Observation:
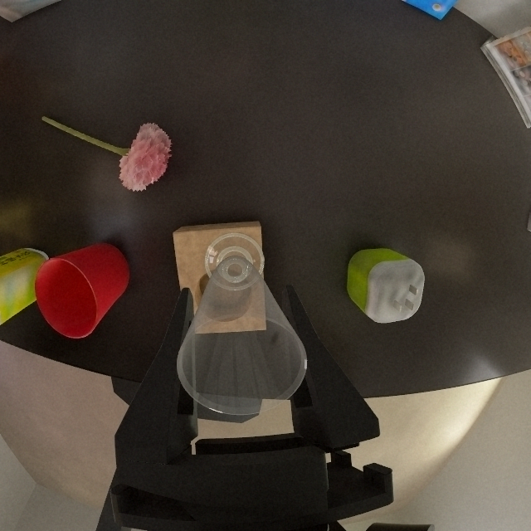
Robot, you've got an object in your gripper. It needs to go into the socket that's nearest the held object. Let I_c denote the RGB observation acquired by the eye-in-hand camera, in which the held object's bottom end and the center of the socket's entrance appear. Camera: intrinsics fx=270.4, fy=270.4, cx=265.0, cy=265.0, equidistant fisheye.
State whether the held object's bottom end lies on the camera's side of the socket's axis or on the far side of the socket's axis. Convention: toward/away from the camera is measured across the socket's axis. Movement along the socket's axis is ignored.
camera's side
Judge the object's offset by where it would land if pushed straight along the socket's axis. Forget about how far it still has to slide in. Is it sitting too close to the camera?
Yes
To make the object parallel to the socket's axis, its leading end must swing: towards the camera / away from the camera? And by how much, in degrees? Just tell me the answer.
towards, 1°
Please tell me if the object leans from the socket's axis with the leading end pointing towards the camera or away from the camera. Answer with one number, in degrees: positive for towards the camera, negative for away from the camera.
-1
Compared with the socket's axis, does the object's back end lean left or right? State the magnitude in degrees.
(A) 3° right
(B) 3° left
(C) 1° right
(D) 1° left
A
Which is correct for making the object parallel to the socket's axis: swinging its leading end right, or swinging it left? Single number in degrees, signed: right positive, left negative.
3
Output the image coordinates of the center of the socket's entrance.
(223, 296)
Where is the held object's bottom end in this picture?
(234, 262)
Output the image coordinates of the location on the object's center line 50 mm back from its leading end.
(236, 280)
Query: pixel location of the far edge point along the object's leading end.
(229, 289)
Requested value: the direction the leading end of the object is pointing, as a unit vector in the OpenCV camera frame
[-0.13, -0.28, 0.95]
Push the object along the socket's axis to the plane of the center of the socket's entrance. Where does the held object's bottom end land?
(234, 261)
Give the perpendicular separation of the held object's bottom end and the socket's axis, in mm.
34.9 mm
